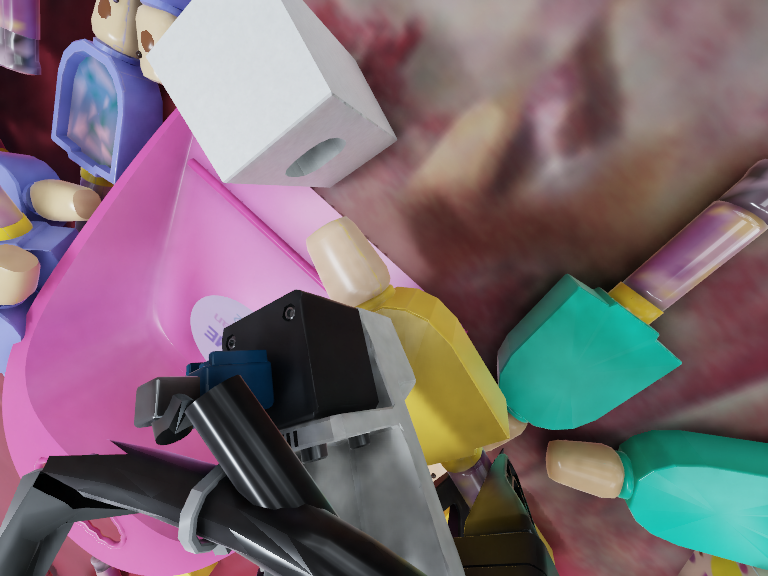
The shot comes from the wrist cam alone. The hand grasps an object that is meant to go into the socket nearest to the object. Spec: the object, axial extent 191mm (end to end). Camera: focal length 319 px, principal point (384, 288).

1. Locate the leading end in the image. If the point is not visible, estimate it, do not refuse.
(325, 226)
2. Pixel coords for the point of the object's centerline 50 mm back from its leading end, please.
(384, 325)
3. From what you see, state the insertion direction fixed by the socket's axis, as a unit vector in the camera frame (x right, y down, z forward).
[-0.49, -0.86, -0.12]
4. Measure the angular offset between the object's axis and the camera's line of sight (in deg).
83°
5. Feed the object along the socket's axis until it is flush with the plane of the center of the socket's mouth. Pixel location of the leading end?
(291, 168)
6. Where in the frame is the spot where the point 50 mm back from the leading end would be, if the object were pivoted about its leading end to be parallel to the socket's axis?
(383, 326)
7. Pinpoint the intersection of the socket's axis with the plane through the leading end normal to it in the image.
(348, 214)
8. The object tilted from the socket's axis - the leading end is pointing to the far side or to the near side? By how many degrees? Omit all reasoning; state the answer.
near side, 1°
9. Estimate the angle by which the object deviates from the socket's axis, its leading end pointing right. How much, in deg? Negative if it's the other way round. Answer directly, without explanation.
-1
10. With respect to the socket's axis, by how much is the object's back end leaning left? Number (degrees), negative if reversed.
-1
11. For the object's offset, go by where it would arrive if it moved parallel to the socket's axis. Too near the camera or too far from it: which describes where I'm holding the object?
Too near the camera.
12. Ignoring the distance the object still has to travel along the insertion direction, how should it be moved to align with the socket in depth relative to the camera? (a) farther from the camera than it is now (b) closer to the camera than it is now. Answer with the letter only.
a
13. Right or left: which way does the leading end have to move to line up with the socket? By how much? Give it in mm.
right, 11.0 mm
